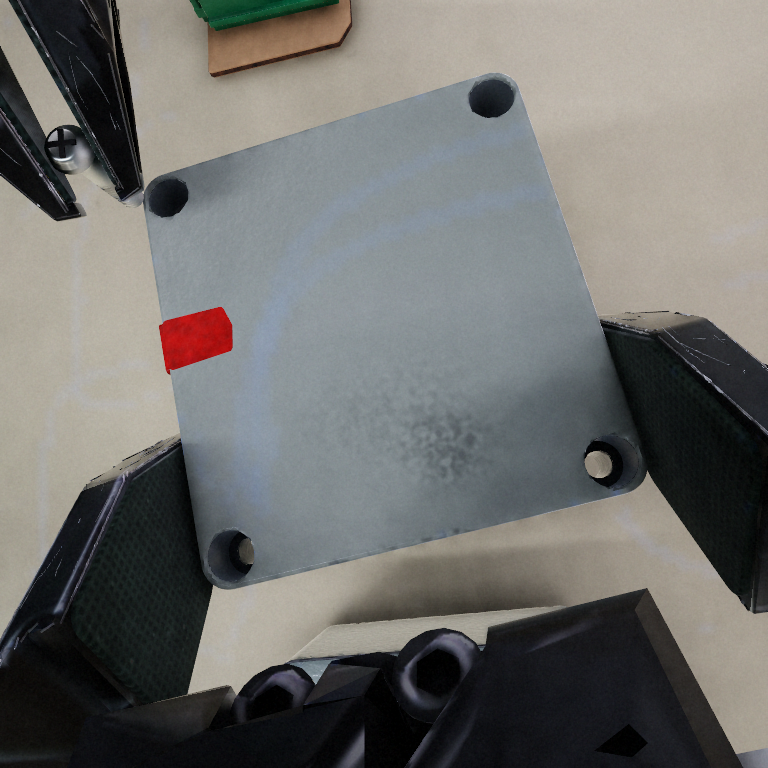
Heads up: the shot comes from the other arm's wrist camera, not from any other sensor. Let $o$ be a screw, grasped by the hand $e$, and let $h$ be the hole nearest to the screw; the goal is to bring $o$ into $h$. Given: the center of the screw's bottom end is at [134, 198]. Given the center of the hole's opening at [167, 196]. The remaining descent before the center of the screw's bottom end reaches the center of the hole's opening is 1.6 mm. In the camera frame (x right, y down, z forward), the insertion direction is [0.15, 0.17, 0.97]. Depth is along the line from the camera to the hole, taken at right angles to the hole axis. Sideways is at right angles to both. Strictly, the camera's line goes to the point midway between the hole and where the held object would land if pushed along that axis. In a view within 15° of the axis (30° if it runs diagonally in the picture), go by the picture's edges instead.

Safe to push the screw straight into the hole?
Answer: No. Tilt the screw's rear end 12.0° away from the camera, pivoting on its leading end. Shift the screw 4.5 mm up in the image and 3.7 mm towards the camera. Then slide it straight in.
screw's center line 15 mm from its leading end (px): [93, 167]
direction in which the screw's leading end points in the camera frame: [0.02, 0.02, 1.00]
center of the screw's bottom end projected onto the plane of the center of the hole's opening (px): [139, 202]
